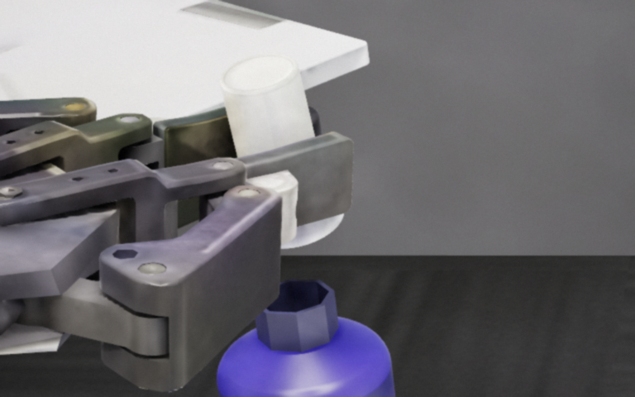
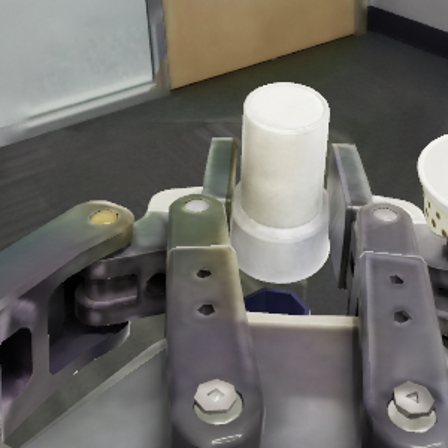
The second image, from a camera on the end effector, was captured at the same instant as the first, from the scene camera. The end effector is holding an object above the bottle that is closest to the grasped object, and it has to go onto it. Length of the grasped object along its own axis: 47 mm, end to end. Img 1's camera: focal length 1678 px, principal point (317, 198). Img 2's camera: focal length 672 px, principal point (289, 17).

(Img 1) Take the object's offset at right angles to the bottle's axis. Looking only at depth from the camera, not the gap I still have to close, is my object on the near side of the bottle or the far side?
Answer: It's on the near side.
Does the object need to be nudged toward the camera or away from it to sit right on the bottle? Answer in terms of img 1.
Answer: Away from it
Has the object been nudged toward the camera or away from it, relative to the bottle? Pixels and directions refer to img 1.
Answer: Toward it
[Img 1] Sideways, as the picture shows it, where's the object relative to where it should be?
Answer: Too far right
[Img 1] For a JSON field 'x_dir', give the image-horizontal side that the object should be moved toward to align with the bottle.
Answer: left
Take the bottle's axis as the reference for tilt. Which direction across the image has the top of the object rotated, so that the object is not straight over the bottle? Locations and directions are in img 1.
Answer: Left
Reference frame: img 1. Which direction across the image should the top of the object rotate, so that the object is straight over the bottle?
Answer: Right
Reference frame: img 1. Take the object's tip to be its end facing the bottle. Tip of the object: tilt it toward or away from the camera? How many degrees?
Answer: Toward, 8°
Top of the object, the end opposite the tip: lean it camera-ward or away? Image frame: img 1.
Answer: Away
